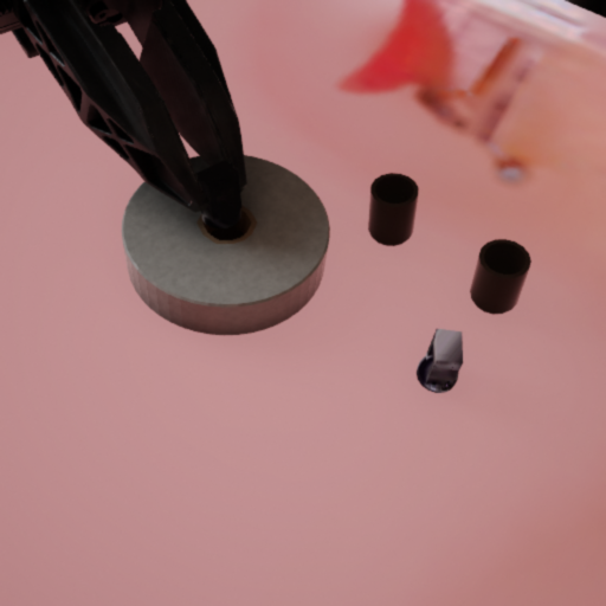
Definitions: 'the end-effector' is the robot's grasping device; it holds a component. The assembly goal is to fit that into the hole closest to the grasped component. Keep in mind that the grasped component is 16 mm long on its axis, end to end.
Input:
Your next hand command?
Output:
Swing the component's top 5 degrees to the right and 6 degrees nearer to the camera, pivoting on its leading end. Move the component 1.5 mm to the right and 0.8 mm further from the camera. Then slide it straight in.
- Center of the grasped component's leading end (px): (221, 216)
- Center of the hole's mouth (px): (227, 222)
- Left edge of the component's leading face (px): (202, 218)
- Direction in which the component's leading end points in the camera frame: [0.02, 0.68, 0.73]
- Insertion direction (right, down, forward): [-0.08, 0.60, 0.80]
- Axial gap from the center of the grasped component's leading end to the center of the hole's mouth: 3.3 mm
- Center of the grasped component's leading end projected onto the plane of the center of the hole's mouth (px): (222, 224)
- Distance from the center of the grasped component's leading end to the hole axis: 1.7 mm
